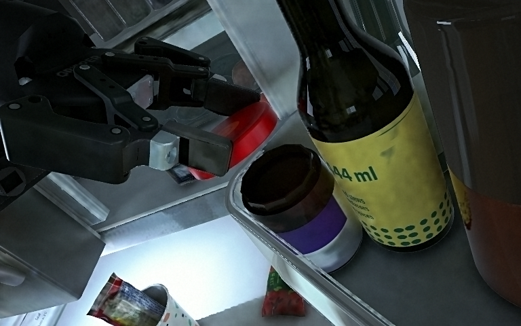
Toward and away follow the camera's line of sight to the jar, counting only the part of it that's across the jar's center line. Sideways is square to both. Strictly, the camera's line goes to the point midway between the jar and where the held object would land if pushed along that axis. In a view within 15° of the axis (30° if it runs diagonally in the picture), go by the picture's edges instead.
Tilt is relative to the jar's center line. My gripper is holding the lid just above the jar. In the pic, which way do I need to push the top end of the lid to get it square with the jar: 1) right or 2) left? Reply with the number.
1
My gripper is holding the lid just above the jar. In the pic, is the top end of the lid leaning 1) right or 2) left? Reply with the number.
2
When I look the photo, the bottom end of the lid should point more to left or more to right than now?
left
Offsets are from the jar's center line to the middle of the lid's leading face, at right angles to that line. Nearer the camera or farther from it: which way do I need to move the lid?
Farther from it.
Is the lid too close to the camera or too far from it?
Too close
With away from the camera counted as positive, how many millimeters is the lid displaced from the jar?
-6.4 mm
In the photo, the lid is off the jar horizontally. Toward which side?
The left side
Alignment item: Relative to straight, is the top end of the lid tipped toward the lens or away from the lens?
The top end is tipped 13° away from the lens.
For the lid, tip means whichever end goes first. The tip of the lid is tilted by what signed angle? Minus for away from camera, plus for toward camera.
+13°
